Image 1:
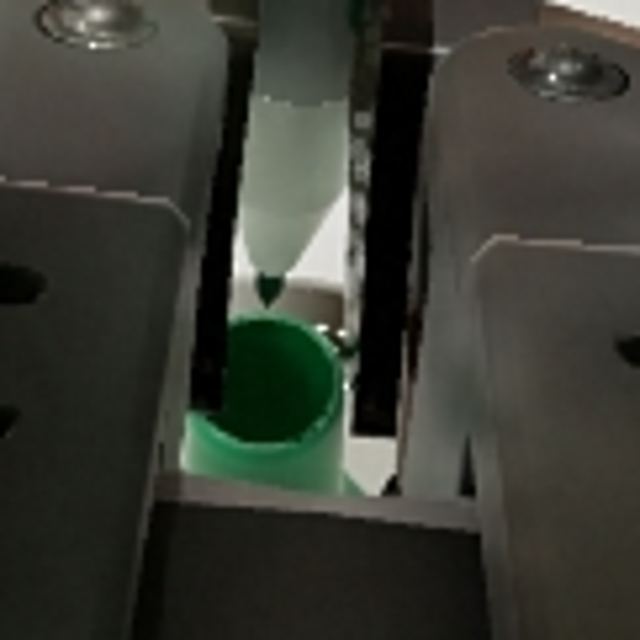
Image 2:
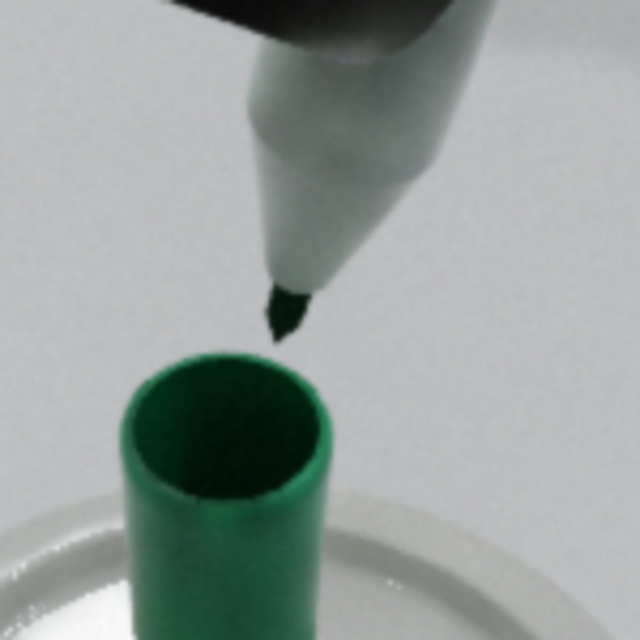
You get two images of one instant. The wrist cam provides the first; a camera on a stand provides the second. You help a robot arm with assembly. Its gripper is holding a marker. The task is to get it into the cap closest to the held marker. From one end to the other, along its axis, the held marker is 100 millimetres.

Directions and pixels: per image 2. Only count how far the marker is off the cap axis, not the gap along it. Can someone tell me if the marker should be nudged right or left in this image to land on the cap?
It should be nudged left.
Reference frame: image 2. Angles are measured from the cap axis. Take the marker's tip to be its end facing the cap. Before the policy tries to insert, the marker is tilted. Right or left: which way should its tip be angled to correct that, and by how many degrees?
Right, 10 degrees
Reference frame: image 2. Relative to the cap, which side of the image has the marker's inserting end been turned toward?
Left
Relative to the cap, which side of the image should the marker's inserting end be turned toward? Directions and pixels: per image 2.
Right
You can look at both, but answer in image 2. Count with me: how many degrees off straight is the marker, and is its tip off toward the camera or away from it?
2 degrees, away from the camera.
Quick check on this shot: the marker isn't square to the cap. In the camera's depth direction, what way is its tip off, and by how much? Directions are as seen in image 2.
Away from the camera, 2°
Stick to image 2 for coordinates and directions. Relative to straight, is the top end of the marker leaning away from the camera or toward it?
It leans 2 degrees toward the camera.
